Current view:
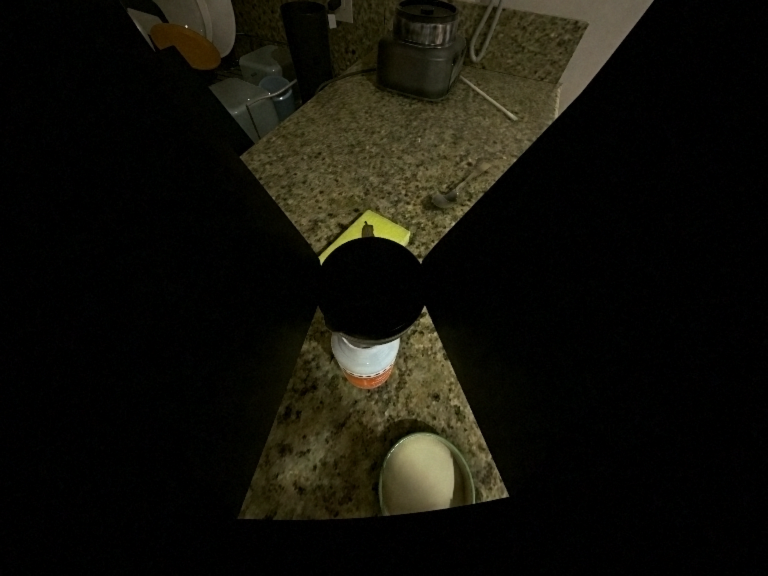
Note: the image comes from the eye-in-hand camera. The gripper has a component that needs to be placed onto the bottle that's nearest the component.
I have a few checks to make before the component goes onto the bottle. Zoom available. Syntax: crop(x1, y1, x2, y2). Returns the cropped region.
crop(230, 210, 470, 450)
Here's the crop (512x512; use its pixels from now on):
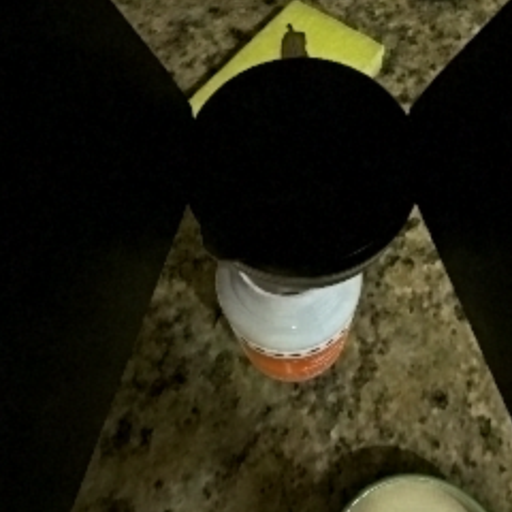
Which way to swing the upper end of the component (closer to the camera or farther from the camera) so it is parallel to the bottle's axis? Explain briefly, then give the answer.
Bottom at (302, 184)
10 mm back along its center line: (303, 162)
If it were straight, that would be at (302, 157)
The difference has a component of 5.5 px closer to the camera
At about 4.94 px/mm, that's 5.5 / 4.94 = 1.1 mm
Its upper end leans asin(1.1 / 10) = 6° that way, so its bottom points farther from the camera
Answer: farther
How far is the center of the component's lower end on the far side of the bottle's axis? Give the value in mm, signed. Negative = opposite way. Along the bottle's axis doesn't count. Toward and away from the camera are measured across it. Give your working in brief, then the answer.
Bottom at (302, 184), bottle at (287, 248)
Gap along the axis ≈ 61.4 mm
Pushed straight on, it lands at (304, 281)
Its miss has a component of 34.6 px closer to the camera
Scale that way ≈ 3.21 px/mm
Offset = 34.6 / 3.21 = 10.8 mm
Answer: -10.8
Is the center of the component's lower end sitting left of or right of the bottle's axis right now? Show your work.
Bottom at (302, 184), bottle at (287, 248)
Gap along the axis ≈ 61.4 mm
Pushed straight on, it lands at (304, 281)
Its miss has a component of 15.1 px right
Scale that way ≈ 3.36 px/mm
Offset = 15.1 / 3.36 = 4.5 mm
Answer: right
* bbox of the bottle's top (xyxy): [234, 201, 339, 300]
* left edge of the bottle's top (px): (234, 251)
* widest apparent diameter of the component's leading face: 211 px
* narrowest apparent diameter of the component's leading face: 196 px
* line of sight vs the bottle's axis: 21°
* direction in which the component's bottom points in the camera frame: [-0.05, 0.40, 0.92]
